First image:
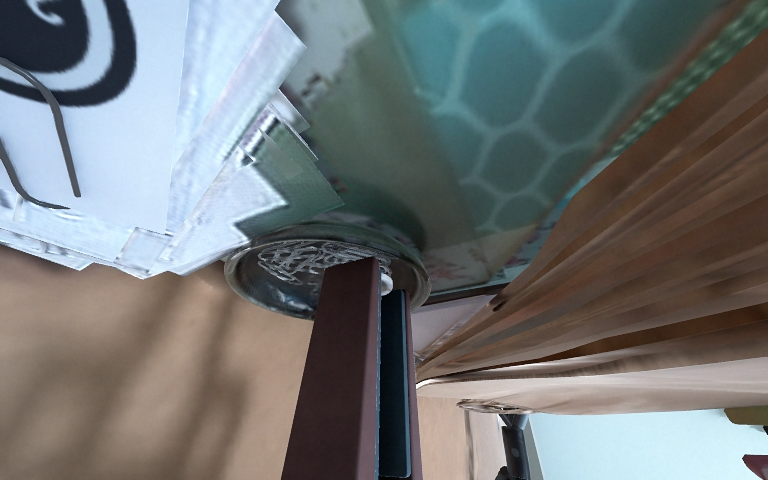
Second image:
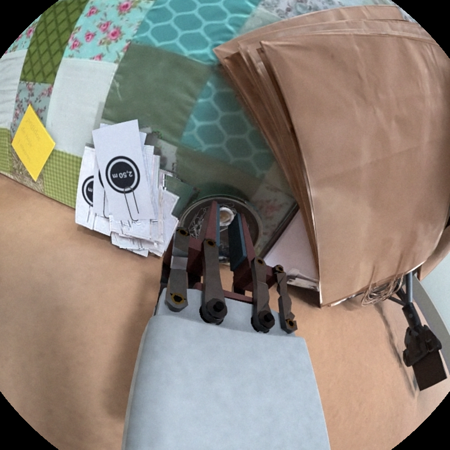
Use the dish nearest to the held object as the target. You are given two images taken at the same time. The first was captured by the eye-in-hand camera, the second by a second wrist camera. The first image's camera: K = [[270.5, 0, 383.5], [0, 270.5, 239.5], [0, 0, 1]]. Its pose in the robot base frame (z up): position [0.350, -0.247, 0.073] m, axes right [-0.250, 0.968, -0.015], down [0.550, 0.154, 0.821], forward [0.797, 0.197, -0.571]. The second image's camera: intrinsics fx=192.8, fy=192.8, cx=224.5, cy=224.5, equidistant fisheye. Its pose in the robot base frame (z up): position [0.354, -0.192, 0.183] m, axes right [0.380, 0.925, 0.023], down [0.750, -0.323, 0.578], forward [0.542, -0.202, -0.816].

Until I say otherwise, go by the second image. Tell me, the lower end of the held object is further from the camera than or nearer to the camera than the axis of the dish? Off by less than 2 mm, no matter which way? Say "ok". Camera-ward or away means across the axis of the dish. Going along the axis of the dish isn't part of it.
Nearer
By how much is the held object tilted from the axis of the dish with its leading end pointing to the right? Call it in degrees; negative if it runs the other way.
0
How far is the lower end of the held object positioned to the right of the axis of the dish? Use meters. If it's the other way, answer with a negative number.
0.0034
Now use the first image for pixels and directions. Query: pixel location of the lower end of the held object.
(368, 282)
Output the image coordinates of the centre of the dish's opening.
(332, 293)
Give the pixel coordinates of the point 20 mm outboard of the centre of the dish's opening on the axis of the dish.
(326, 337)
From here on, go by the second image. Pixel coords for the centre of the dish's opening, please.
(220, 234)
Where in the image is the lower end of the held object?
(223, 216)
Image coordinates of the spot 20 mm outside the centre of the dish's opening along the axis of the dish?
(220, 247)
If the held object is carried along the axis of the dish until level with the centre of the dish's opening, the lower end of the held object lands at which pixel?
(223, 214)
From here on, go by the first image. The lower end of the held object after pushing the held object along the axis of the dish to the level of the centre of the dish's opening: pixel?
(368, 275)
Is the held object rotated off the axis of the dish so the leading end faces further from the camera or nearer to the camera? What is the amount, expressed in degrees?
Further, 1°
